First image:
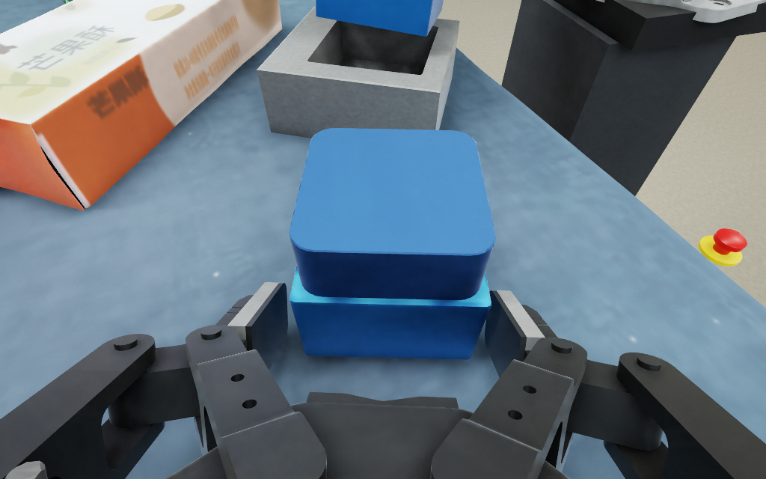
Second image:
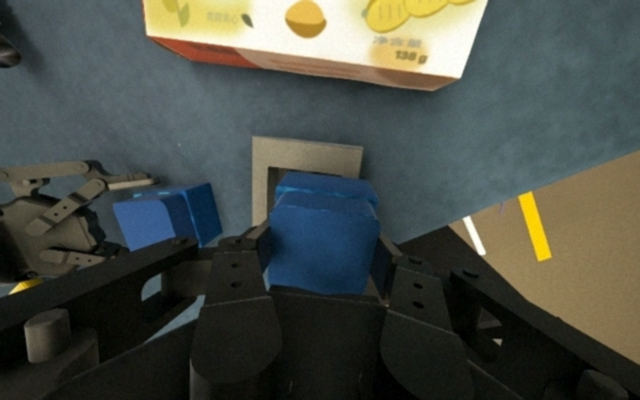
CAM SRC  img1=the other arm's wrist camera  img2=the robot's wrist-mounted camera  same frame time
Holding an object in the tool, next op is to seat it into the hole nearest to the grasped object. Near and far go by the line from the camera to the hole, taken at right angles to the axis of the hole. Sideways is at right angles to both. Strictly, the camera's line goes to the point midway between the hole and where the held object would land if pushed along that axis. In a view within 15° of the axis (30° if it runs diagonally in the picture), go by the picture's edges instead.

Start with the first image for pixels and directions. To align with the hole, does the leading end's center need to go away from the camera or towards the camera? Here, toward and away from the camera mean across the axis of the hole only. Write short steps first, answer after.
The first image: leading end at (383,12), hole at (376,42)
The second image: leading end at (323,212), hole at (301,206)
Let g be the gap along the axis, d the offset away from the first image's camera, and s the offset to the right in the first image
s ≈ 3.9 mm
In the first image it looks 16.6 mm out along the axis: 0.92 g + 0.39 d = 16.6
In the second image it looks -7.0 mm out along the axis: 0.4 g - 0.64 d + 0.66 s = -7.0
Solving: g = 9.3 mm, d = 20.7 mm
Answer: Towards
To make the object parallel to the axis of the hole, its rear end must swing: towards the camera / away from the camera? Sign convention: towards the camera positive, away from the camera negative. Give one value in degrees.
+6
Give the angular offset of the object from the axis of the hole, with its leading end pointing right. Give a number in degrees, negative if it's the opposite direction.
-5
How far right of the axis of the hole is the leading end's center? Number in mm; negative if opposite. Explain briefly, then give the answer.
Leading end at (383,12), hole at (376,42)
Gap along the axis ≈ 9.1 mm
Pushed straight in, it lands at (383,28)
Its miss has a component of 6.4 px right
Scale that way ≈ 1.64 px/mm
Offset = 6.4 / 1.64 = 3.9 mm
Answer: +3.9
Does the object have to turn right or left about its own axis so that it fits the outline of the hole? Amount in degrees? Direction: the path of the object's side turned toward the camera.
1 degree right
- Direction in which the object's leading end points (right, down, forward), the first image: [-0.10, 0.73, 0.67]
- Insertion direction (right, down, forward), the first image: [-0.01, 0.66, 0.75]
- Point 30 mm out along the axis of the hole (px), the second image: (291,219)
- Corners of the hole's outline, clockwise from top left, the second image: (267,165), (342,175), (332,244), (266,233)
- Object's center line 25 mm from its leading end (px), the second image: (322,227)
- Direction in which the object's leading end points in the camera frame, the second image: [0.04, -0.37, 0.93]
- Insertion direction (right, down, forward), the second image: [0.16, -0.29, 0.94]
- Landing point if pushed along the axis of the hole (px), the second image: (324,208)
